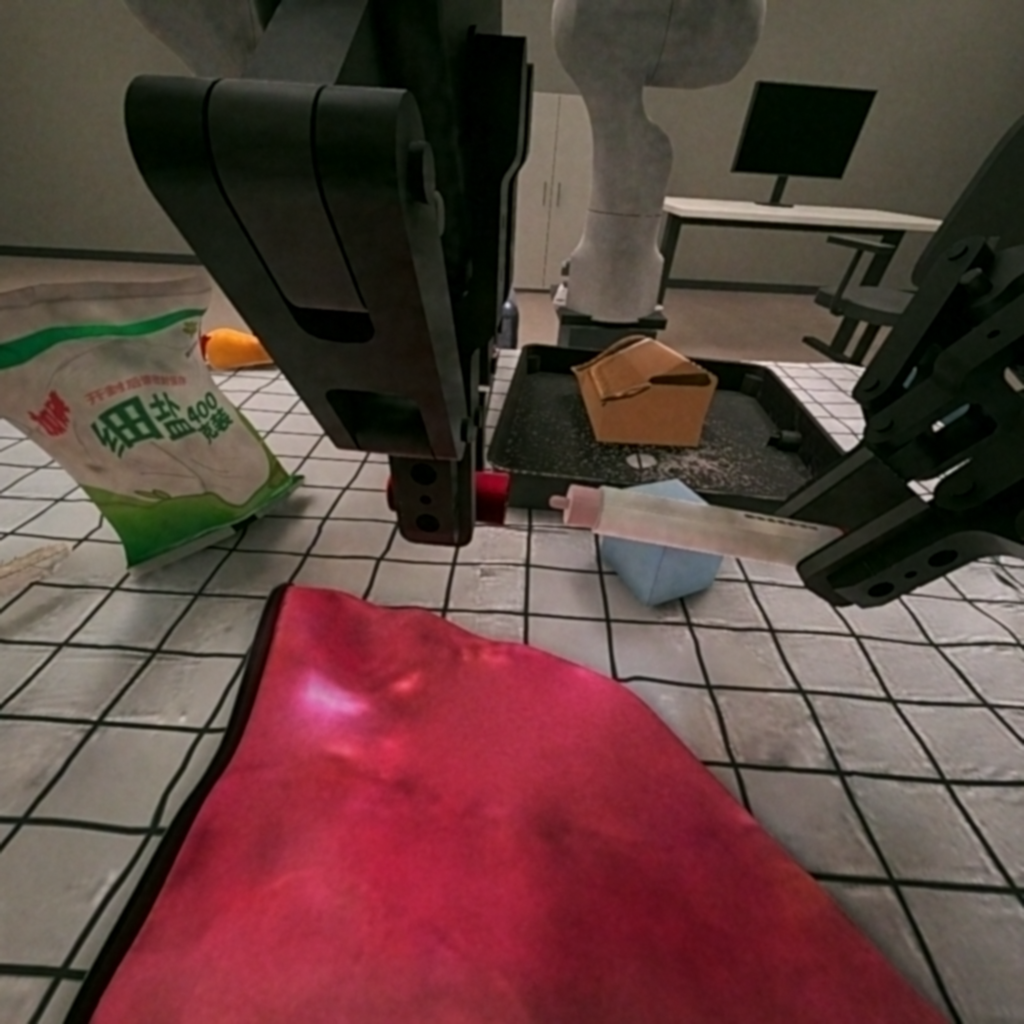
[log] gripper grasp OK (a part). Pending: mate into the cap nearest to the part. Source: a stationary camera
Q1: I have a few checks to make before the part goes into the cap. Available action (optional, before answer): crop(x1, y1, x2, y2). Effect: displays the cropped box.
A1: crop(440, 370, 670, 600)
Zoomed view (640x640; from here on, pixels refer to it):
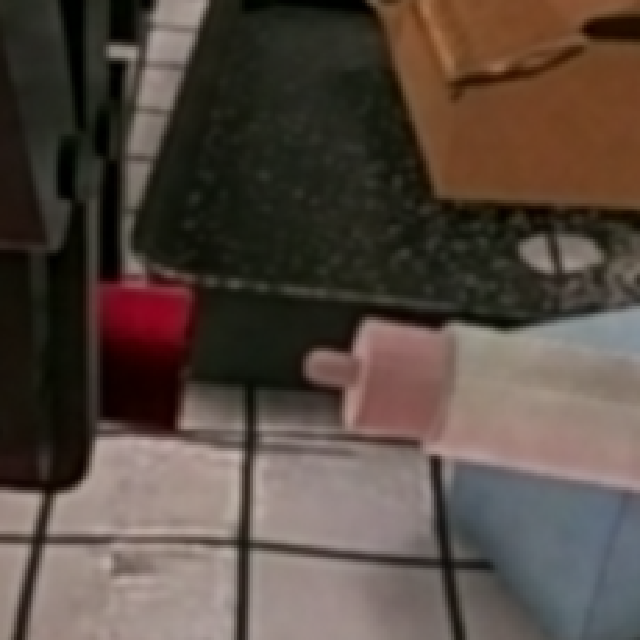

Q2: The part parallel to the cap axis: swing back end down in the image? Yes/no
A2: no

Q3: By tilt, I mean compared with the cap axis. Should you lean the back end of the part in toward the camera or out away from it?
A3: toward

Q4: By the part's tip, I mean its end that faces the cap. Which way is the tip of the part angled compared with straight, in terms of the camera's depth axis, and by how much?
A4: Toward the camera, 4°
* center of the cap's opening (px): [186, 361]
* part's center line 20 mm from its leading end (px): [476, 393]
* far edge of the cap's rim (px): [188, 361]
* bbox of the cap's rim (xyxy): [179, 301, 192, 423]
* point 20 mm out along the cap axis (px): [363, 377]
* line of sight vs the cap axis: 88°
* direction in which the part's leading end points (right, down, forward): [-0.98, -0.17, -0.05]

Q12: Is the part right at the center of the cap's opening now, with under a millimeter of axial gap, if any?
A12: no
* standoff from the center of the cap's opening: 13 mm
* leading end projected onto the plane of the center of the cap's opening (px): [187, 352]
